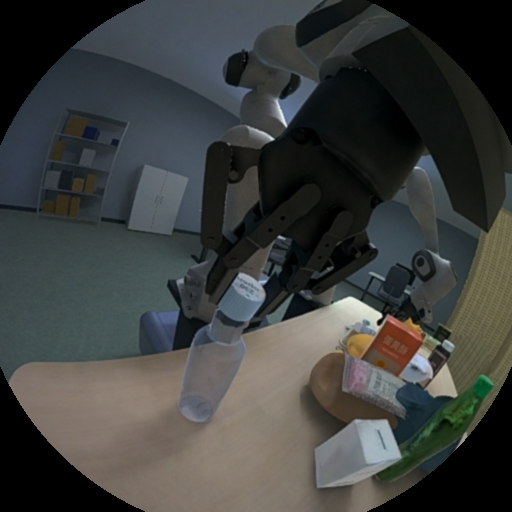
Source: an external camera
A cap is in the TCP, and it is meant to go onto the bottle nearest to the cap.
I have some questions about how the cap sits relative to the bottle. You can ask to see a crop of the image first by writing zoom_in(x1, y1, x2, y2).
zoom_in(200, 250, 300, 350)
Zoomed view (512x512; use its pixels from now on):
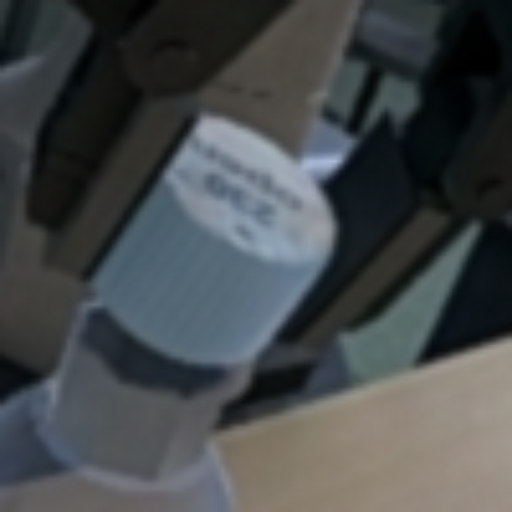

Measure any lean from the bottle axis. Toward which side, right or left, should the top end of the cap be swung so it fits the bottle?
left

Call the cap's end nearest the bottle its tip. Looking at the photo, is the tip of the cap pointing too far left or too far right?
It's pointing too far left.

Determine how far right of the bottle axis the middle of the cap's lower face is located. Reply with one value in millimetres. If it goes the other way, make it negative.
0.0

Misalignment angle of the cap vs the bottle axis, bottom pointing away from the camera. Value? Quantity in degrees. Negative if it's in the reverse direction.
9.7

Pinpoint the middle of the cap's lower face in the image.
(176, 283)

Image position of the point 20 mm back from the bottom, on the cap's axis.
(239, 196)

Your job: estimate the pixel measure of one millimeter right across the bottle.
6.1

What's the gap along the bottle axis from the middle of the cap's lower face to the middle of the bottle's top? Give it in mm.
12.7 mm

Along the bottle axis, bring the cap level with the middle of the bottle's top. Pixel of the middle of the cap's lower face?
(153, 345)
